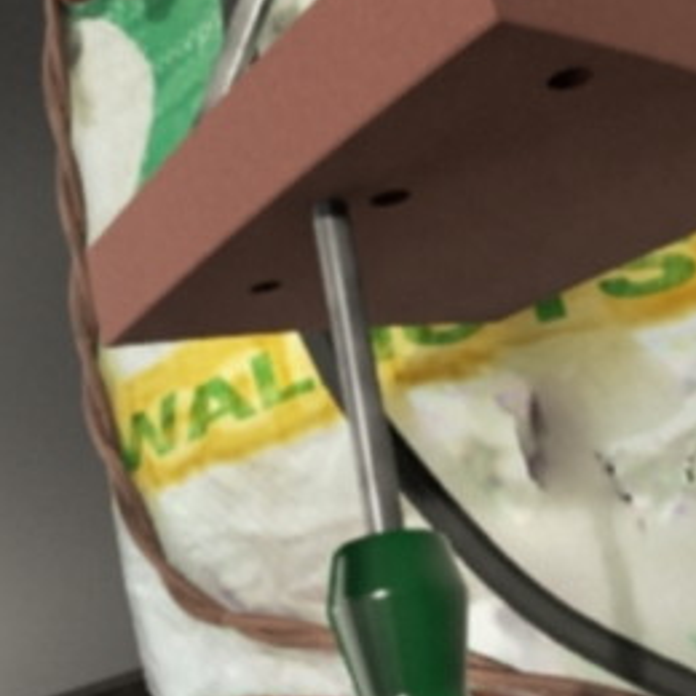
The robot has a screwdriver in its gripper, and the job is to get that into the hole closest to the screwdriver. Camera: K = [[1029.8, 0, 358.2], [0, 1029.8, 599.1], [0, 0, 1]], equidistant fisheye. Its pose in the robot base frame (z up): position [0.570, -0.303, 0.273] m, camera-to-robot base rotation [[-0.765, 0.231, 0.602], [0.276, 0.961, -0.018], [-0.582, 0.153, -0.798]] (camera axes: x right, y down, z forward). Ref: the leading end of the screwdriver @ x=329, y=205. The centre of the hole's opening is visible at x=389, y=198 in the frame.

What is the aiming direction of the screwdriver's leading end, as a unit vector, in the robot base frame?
[0.00, -0.98, -0.19]
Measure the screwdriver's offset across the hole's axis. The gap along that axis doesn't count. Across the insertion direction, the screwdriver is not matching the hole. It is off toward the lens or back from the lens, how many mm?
Toward the lens, 4.5 mm.
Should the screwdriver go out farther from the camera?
Yes
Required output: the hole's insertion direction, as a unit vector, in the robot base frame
[-0.07, -1.00, 0.00]
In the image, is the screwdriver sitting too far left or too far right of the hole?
Left
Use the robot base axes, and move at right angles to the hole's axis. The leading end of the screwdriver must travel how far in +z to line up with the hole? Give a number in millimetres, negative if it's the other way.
-8.3
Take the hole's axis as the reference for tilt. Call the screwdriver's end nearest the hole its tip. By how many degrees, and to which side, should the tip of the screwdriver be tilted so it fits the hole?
2.4° to the left
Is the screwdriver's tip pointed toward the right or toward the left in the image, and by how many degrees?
Toward the right, 2.4°
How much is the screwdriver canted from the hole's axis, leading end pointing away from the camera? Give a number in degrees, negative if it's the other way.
11.2
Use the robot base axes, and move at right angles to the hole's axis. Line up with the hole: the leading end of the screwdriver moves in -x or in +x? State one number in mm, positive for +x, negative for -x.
-4.9
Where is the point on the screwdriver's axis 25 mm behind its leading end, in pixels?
x=357, y=365
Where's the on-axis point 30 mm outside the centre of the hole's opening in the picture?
x=438, y=396
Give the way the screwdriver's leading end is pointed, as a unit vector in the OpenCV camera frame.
[-0.16, -0.97, 0.16]
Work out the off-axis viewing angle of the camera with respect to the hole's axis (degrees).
70.1
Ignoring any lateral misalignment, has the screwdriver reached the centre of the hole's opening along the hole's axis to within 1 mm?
Yes
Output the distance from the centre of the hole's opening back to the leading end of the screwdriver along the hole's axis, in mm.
0.5
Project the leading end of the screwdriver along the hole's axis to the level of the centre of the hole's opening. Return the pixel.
x=328, y=201
